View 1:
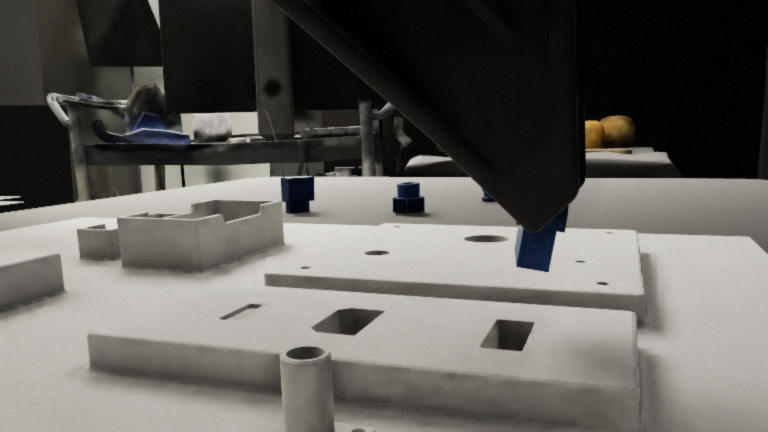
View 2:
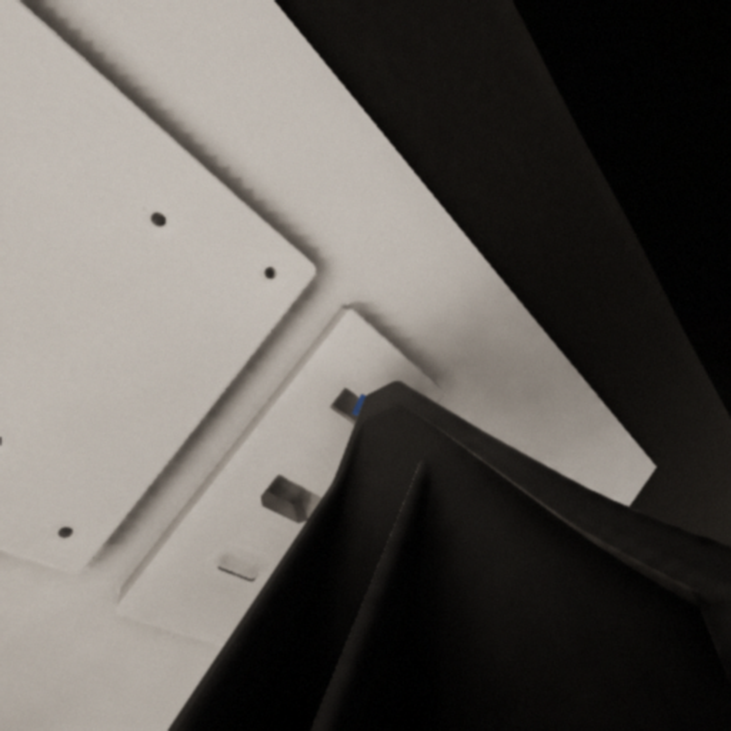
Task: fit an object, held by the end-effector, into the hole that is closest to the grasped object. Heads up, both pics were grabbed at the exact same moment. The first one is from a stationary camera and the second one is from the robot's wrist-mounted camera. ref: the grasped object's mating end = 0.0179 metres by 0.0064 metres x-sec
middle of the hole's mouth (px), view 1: (508, 333)
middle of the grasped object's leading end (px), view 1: (530, 259)
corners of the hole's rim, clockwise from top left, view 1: (497, 318), (535, 321), (522, 350), (479, 347)
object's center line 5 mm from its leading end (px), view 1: (534, 236)
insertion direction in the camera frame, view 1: [0.02, 0.99, 0.13]
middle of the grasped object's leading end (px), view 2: (379, 414)
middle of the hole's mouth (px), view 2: (359, 412)
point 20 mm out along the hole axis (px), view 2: (384, 435)
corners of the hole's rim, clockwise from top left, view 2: (345, 386), (387, 417), (372, 437), (329, 407)
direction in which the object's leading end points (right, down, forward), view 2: [-0.47, -0.09, 0.88]
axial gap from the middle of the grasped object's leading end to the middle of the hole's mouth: 0.0156 m
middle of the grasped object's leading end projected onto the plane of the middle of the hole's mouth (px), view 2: (360, 398)
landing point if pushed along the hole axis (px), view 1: (530, 331)
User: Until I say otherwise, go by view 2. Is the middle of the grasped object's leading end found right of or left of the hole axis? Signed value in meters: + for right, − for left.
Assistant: +0.0005
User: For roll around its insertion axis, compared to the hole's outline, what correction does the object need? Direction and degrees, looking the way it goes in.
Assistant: Clockwise 10°
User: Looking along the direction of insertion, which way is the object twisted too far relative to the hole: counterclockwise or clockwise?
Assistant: counterclockwise
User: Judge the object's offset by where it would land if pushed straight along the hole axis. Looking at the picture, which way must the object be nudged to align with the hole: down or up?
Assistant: Down
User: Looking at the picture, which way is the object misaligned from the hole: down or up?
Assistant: Up
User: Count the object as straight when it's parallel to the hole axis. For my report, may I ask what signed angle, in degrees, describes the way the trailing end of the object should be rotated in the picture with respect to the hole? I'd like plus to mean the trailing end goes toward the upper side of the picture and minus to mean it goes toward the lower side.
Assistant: -7°
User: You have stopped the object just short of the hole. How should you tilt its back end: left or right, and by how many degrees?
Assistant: Left, 6°
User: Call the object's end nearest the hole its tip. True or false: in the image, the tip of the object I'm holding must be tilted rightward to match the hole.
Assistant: True
